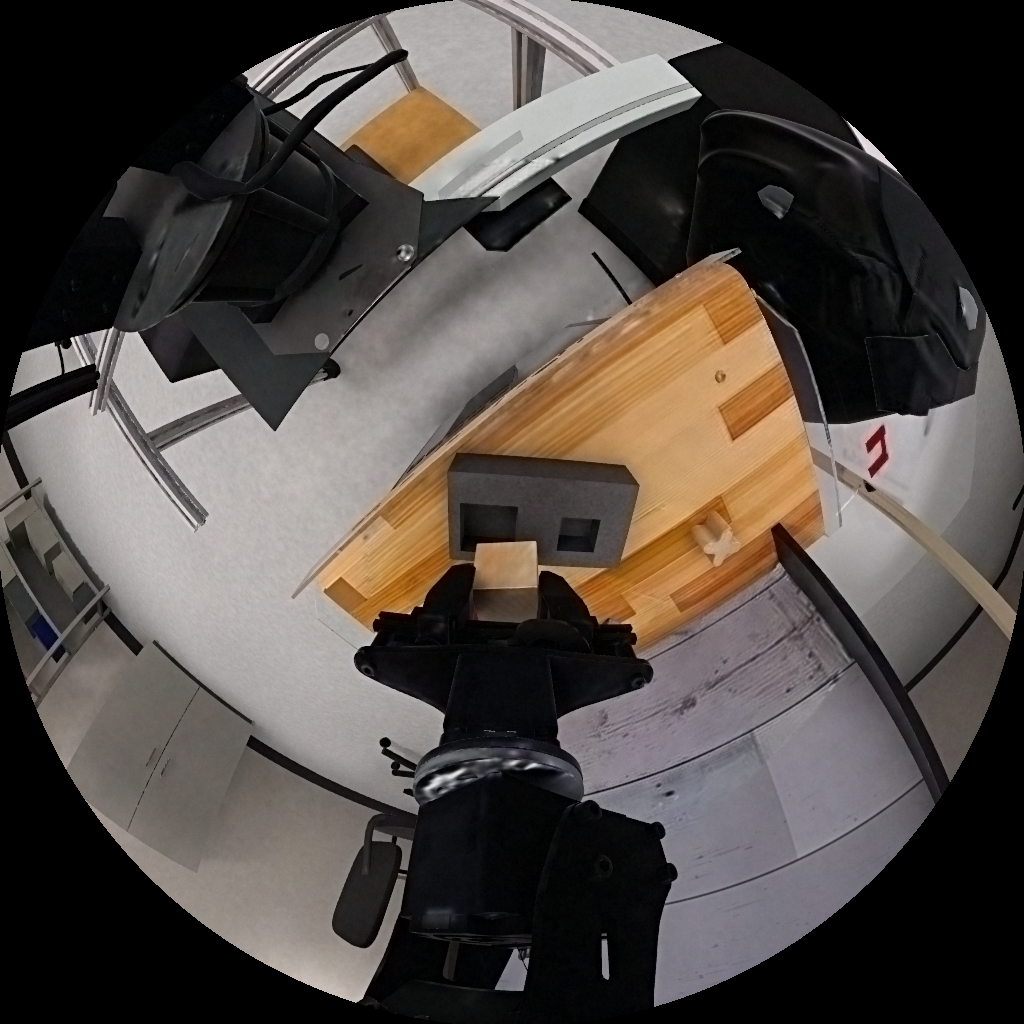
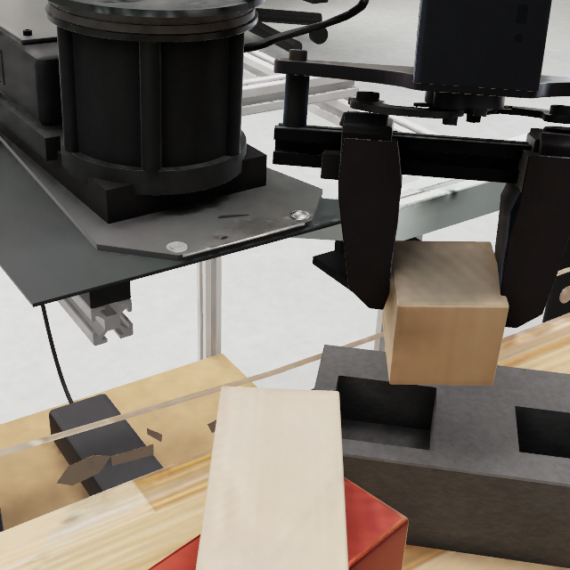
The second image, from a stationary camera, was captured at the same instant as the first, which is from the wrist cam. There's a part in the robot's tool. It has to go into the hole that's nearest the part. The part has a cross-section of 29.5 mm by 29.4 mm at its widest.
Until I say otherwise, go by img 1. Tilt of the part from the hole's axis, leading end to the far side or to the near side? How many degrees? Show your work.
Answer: If it were straight, the part would be seen about 37° from end-on
It's seen about 46° from end-on
Its rear end leans 46 - 37 = 9° to the far side, so its leading end points to the near side
So: 9° to the near side

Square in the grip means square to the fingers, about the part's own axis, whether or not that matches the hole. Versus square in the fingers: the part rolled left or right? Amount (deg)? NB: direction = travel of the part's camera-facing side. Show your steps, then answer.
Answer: Across its leading end, its midline runs from [481, 563] to [537, 561]
Square in the fingers, that would run from [480, 560] to [537, 563]
So it's rolled about 8° left
So: 8° left

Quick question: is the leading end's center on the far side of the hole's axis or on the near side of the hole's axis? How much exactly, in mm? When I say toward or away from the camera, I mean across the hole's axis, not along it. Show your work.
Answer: Img 1: leading end at [509, 562], hole at [488, 529]
Img 2: leading end at [435, 350], hole at [383, 410]
Let g be the gap along the axis, d the offset away from img 1's camera, and s the offset to the right in img 1
s ≈ 13.0 mm
In img 1 it looks 15.1 mm out along the axis: 0.53 g + 0.85 d - 0.05 s = 15.1
In img 2 it looks 19.5 mm out along the axis: 0.8 g - 0.6 d - 0.02 s = 19.5
Solving: g = 26.3 mm, d = 2.1 mm
So: 2.1 mm to the far side

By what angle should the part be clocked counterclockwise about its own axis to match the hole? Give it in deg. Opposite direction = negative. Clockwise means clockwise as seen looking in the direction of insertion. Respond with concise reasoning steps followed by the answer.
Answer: Across its leading end, its midline runs from [481, 563] to [537, 561]
Matched to the hole, that would run from [480, 560] to [537, 564]
So it's rolled about 9° counterclockwise
So: -9

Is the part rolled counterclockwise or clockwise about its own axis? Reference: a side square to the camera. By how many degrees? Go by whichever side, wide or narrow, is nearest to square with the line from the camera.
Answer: 8° counterclockwise
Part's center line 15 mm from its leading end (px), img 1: [508, 584]
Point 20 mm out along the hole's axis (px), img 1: [485, 549]
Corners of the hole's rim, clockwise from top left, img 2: [338, 375], [436, 387], [434, 450], [326, 436]
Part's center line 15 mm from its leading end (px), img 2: [440, 312]
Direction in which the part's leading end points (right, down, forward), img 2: [0.00, 0.78, 0.63]
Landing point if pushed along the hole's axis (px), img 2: [424, 421]
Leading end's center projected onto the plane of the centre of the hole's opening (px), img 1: [510, 535]

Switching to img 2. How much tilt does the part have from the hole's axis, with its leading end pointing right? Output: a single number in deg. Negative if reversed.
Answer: 0
